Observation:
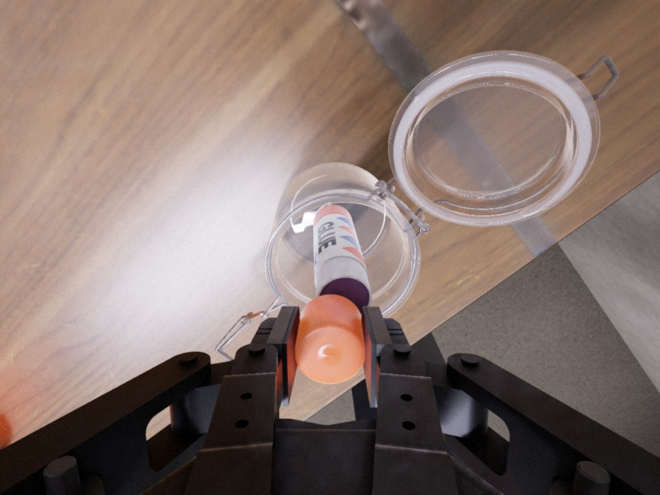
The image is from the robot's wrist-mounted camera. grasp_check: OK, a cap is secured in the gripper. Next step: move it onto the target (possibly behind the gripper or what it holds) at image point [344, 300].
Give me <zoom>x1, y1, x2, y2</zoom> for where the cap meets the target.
<zoom>260, 240, 420, 400</zoom>
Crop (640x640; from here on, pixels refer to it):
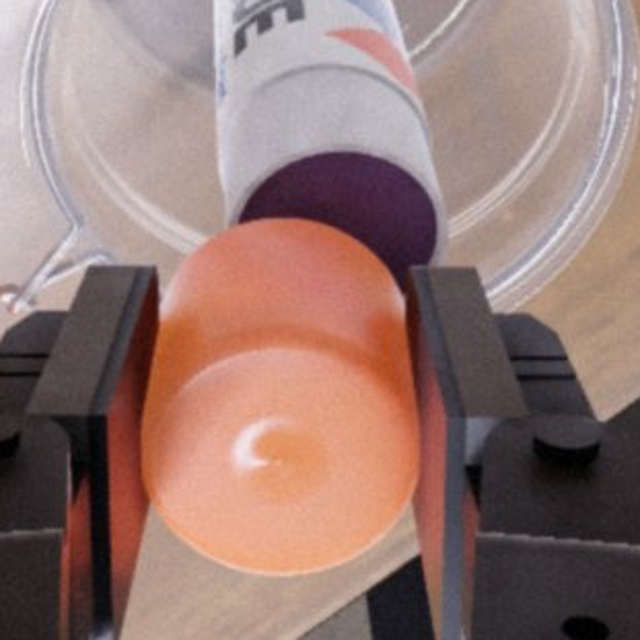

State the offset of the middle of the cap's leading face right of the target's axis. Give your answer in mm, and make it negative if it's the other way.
-7.1

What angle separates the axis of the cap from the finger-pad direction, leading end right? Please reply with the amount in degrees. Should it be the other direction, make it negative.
0

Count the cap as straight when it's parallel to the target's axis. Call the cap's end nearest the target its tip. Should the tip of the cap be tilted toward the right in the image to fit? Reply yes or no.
no

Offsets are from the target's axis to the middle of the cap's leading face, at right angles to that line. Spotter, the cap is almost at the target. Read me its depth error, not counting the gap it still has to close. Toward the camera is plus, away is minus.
-6.0 mm

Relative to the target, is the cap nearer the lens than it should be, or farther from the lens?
Farther

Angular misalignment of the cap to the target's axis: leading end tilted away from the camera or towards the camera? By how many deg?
8° away

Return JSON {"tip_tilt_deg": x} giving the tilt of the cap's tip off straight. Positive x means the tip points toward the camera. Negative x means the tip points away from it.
{"tip_tilt_deg": -8}
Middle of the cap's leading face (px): (283, 331)
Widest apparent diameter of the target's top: 224 px
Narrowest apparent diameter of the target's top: 188 px
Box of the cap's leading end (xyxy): [159, 217, 407, 439]
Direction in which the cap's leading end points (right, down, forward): [0.01, -0.30, 0.96]
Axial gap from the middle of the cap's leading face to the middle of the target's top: 7.1 mm
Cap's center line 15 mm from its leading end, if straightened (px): (290, 421)
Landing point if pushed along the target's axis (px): (280, 294)
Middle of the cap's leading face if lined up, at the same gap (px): (343, 278)
